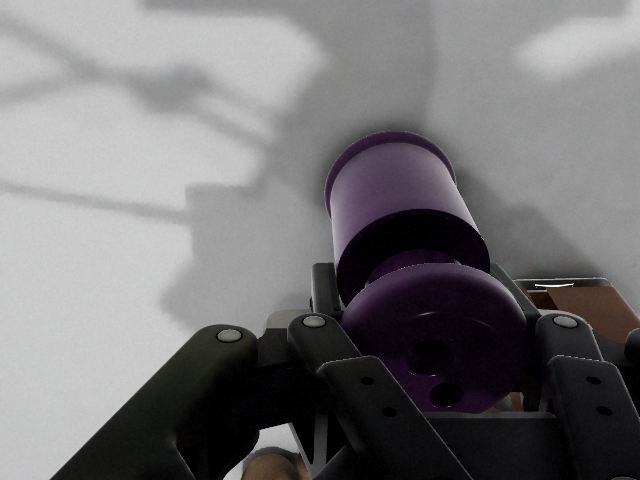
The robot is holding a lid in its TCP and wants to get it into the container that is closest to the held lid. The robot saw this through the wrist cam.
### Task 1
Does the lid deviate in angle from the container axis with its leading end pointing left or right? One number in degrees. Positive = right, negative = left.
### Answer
0.6
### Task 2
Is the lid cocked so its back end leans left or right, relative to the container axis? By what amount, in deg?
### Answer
0.6 degrees left
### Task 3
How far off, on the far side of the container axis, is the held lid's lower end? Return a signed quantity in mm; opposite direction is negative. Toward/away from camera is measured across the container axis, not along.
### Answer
2.6
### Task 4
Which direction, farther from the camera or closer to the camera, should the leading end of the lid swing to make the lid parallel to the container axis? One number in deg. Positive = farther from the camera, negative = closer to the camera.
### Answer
1.1
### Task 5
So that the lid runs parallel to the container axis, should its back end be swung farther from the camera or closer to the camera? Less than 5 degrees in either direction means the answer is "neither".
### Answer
neither
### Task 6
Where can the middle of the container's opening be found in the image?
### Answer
[413, 276]
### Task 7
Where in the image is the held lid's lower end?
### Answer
[416, 293]
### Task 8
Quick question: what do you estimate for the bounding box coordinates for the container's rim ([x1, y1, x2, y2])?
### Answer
[342, 214, 484, 331]
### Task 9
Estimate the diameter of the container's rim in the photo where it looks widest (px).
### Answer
144
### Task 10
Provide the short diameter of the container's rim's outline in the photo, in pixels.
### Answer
115
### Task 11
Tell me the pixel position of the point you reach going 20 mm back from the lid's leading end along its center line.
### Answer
[429, 343]
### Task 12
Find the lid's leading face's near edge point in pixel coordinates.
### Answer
[404, 251]
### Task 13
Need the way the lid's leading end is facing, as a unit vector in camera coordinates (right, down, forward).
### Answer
[-0.02, -0.53, 0.84]
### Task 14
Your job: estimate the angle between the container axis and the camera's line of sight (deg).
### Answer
36.2
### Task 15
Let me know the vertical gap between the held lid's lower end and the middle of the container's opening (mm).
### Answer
4.3
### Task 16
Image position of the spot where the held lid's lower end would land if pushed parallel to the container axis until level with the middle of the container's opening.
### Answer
[414, 284]
